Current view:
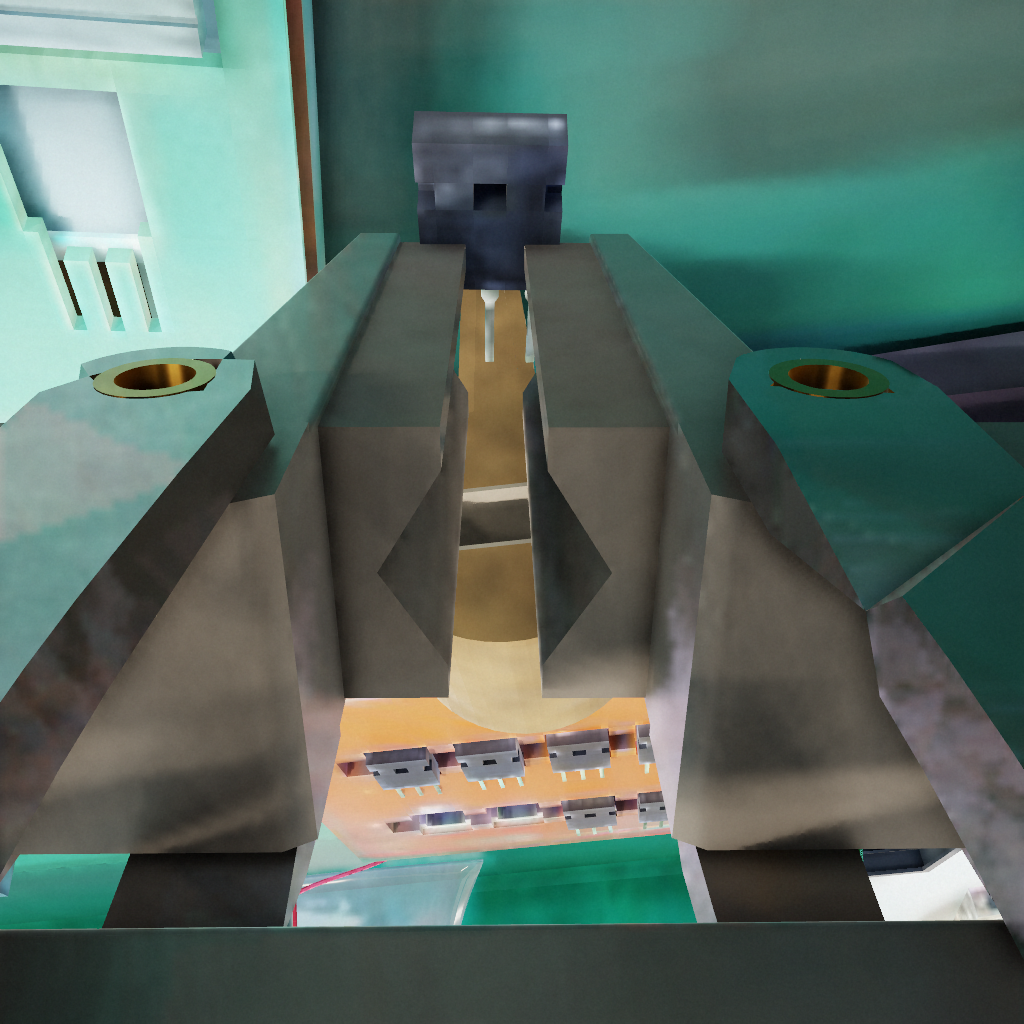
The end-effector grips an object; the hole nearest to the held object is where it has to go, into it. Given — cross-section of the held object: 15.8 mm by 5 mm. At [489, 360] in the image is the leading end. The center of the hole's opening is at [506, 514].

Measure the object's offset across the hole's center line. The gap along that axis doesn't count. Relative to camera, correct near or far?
Near
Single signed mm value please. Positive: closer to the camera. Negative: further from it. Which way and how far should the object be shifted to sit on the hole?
13.0
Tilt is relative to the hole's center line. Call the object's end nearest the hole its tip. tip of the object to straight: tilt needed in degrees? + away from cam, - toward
-4°
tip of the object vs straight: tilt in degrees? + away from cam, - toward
+4°
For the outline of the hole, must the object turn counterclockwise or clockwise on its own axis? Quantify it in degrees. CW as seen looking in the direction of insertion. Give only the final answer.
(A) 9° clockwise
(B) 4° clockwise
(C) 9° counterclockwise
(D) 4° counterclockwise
D
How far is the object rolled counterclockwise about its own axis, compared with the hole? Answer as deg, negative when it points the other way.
-4
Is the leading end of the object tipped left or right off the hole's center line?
Left
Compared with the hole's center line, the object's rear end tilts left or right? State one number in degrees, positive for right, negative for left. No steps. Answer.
7
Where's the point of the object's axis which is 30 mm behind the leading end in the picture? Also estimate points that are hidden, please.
[490, 180]
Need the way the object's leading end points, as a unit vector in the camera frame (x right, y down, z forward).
[-0.02, 0.51, 0.86]
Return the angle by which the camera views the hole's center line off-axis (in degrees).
34°
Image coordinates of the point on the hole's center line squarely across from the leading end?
[491, 436]
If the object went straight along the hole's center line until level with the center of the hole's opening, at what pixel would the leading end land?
[504, 442]
